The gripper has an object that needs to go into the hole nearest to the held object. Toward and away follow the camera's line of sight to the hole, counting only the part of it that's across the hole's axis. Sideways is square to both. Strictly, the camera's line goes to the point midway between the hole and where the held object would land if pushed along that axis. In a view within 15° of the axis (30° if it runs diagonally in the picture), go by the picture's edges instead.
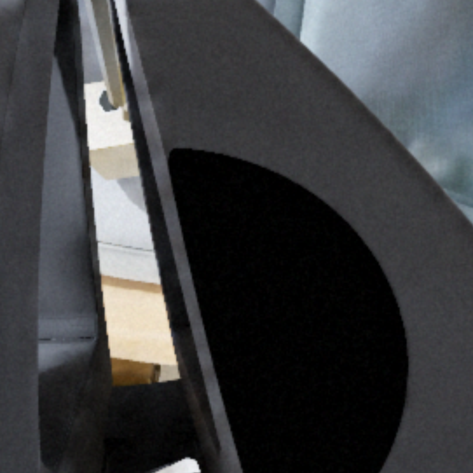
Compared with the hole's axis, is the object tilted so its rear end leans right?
Yes
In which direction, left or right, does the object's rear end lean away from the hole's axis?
Right
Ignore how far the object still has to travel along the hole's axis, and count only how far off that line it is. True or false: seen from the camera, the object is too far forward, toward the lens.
True
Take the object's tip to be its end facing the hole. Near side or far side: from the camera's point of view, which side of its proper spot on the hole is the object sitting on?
Near side
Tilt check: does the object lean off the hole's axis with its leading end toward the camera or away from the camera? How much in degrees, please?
3 degrees away
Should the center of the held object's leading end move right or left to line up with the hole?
Left
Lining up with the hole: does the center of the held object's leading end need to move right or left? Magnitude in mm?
2.2 mm left
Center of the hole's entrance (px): [110, 100]
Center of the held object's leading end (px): [118, 100]
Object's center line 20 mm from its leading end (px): [113, 72]
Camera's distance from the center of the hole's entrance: 13.0 cm
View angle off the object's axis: 21 degrees
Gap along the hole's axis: 7.2 mm
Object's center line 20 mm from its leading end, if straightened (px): [105, 70]
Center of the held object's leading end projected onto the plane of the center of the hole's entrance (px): [121, 108]
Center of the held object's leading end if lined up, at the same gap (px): [105, 91]
